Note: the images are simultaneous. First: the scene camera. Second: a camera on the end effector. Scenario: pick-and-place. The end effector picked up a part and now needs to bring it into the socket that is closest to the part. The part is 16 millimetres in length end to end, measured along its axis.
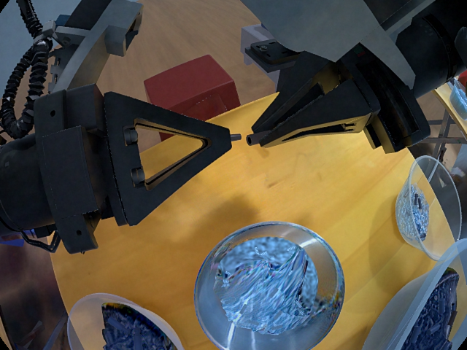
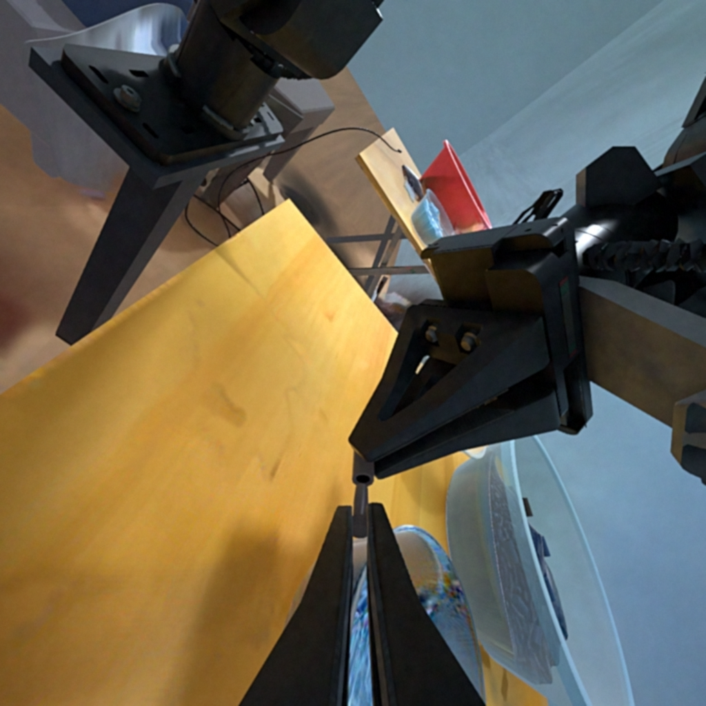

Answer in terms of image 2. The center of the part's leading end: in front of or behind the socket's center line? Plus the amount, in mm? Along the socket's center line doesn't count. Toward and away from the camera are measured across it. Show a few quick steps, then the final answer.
Image 2: leading end at [361, 488], socket at [363, 480]
Image 1: leading end at [240, 136], socket at [249, 140]
Let g be the gap along the axis, d the offset away from image 2's camera, and s the offset to the right in image 2
s ≈ -0.4 mm
In image 2 it looks 2.7 mm out along the axis: 0.8 g + 0.61 d = 2.7
In image 1 it looks -4.2 mm across the axis (down is positive): 0.99 d + 0.11 s = -4.2
Solving: g = 6.6 mm, d = -4.2 mm
Final answer: 4.2 mm in front
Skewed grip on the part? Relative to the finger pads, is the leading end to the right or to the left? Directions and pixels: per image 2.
right
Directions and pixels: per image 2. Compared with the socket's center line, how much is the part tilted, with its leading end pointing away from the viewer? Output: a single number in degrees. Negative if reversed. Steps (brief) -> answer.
Leading end at [361, 488]
10 mm back along its center line: [360, 513]
If it were straight, that would be at [360, 515]
The difference has a component of 1.6 px toward the viewer
At about 1.86 px/mm, that's 1.6 / 1.86 = 0.9 mm
Its tail end leans asin(0.9 / 10) = 5° that way, so its leading end points away from the viewer
Final answer: 5
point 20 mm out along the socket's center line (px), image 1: [224, 146]
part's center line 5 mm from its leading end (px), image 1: [233, 137]
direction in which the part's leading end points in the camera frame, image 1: [0.90, -0.20, 0.38]
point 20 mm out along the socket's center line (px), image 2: [360, 533]
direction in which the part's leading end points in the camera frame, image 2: [0.07, -0.41, 0.91]
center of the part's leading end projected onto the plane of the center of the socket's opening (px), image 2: [362, 472]
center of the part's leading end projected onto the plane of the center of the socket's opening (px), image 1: [247, 135]
